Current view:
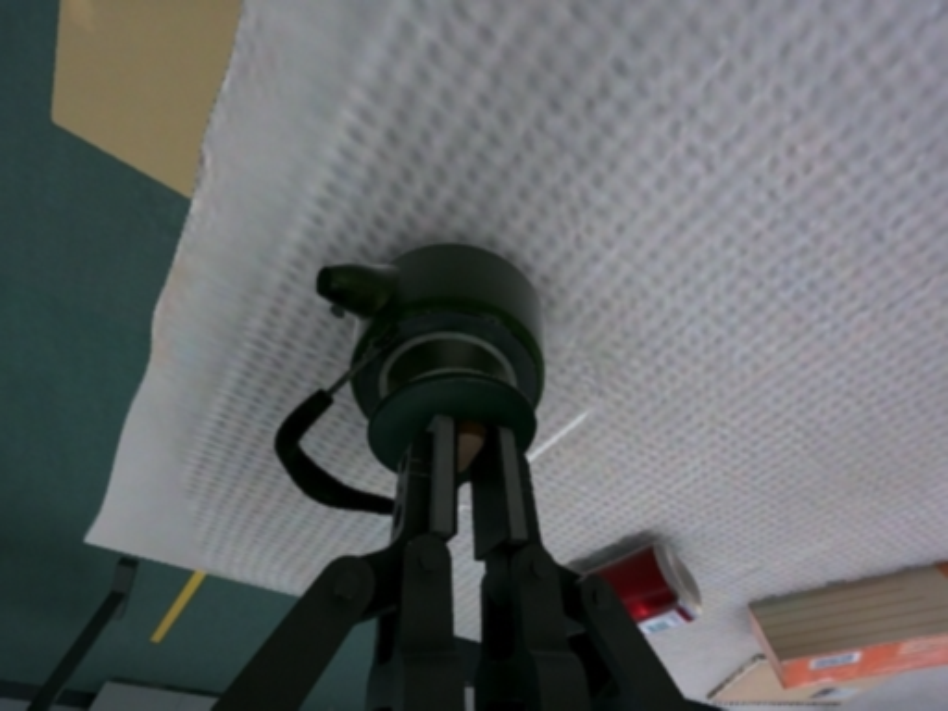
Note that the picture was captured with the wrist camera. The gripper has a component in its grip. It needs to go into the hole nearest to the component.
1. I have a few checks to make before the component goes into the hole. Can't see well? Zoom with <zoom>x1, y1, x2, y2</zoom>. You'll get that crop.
<zoom>350, 260, 600, 510</zoom>
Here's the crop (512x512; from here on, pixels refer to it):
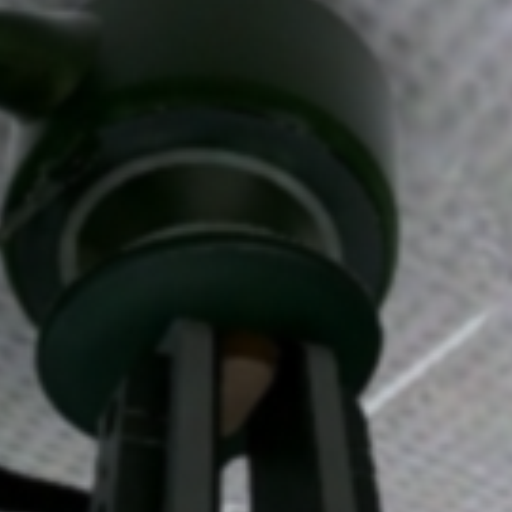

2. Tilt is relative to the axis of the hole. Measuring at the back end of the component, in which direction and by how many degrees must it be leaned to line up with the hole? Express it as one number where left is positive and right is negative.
+5°

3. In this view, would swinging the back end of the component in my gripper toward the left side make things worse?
No

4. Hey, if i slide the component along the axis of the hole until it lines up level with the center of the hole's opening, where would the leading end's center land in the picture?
(211, 256)

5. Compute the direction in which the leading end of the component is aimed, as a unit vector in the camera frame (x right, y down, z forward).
[-0.10, -0.64, 0.76]

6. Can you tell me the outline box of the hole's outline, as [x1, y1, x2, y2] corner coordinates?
[72, 162, 328, 362]

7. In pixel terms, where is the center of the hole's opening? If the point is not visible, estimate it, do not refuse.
(201, 271)

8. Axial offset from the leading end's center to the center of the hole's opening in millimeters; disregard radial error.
17 mm

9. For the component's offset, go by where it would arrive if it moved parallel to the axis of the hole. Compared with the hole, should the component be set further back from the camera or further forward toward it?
Further back

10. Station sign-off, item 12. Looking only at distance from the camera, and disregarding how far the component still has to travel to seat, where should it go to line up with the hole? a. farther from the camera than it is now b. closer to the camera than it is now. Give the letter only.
a

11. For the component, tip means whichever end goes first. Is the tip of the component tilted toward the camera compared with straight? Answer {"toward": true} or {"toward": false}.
{"toward": true}

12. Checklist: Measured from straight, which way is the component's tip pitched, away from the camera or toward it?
The tip is pitched 6° toward the camera.

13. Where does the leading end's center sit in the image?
(208, 311)
